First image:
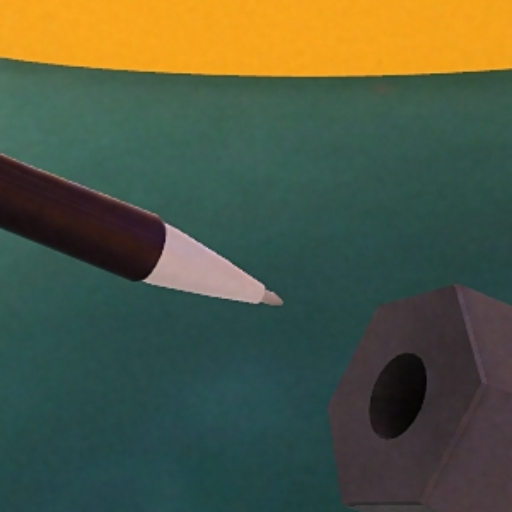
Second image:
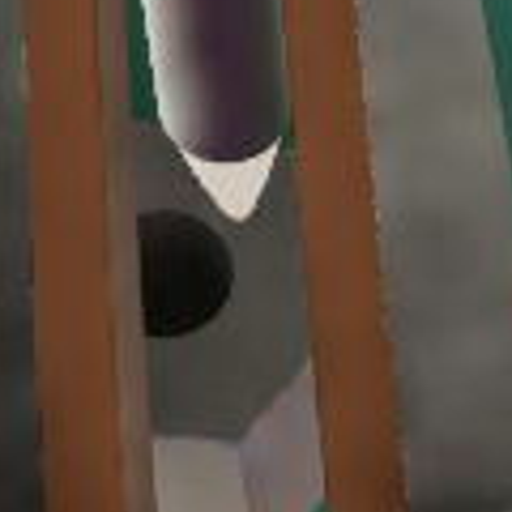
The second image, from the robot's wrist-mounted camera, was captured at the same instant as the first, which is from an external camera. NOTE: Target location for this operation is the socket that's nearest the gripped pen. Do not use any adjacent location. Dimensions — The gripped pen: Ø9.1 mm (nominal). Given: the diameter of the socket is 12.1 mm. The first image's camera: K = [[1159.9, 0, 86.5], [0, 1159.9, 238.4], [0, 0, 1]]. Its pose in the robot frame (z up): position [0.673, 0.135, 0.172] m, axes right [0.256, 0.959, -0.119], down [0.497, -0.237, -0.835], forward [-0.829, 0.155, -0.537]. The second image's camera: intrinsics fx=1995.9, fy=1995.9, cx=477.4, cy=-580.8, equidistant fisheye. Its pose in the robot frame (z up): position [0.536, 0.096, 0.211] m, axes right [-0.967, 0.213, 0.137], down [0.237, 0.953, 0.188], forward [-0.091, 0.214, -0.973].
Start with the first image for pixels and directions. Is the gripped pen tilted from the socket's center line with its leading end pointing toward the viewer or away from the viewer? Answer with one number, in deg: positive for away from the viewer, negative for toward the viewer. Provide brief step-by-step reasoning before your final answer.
If it were straight, the gripped pen would be seen about 64° from end-on
It's seen about 63° from end-on
Its rear end leans 64 - 63 = 1° toward the viewer, so its leading end points away from the viewer
=> 1

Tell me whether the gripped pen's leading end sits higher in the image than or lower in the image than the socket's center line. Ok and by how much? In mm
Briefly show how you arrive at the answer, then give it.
Leading end at (281, 302), socket at (397, 395)
Gap along the axis ≈ 18.3 mm
Pushed straight in, it lands at (394, 347)
Its miss has a component of 44.1 px toward the top of the picture
Scale that way ≈ 7.36 px/mm
Offset = 44.1 / 7.36 = 6.0 mm
=> 6.0 mm higher

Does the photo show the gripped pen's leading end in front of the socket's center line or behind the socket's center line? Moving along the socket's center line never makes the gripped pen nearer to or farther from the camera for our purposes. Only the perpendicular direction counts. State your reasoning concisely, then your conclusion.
The first image: leading end at (281, 302), socket at (397, 395)
The second image: leading end at (239, 219), socket at (162, 273)
Let g be the gap along the axis, d the offset away from the first image's camera, and s the offset downward in the first image
s ≈ -6.0 mm
In the first image it looks 17.9 mm out along the axis: 0.84 g + 0.55 d + 0.01 s = 17.9
In the second image it looks 6.7 mm across the axis (right is positive): 0.93 d - 0.36 s = 6.7
Solving: g = 18.2 mm, d = 4.9 mm
=> behind
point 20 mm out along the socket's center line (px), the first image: (270, 347)
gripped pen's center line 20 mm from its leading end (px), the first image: (150, 251)
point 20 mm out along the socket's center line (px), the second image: (144, 181)
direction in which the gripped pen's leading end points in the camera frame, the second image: [-0.05, 0.71, 0.70]
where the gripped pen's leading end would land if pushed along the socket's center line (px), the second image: (247, 299)

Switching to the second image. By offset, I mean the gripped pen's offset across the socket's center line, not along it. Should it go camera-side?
No.

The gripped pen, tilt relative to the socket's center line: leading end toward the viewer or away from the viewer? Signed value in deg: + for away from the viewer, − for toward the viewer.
0
